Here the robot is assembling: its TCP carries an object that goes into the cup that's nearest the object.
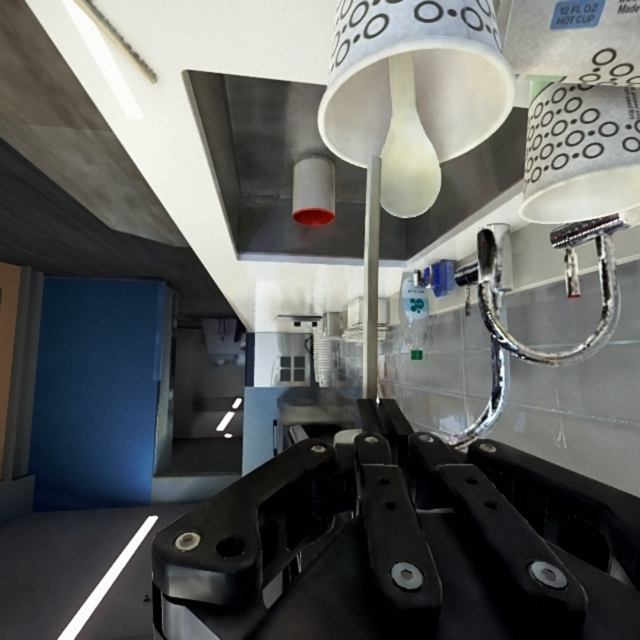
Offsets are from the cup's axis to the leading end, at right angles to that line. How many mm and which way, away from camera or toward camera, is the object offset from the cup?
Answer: 6.0 mm away from the camera.
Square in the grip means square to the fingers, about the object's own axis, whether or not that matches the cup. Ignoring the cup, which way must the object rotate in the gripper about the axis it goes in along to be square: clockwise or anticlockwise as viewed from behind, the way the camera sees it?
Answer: anticlockwise
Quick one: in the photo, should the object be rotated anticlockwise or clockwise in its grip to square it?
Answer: It should be rotated anticlockwise in its grip.
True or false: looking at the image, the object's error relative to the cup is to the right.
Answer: False
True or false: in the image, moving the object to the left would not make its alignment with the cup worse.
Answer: False
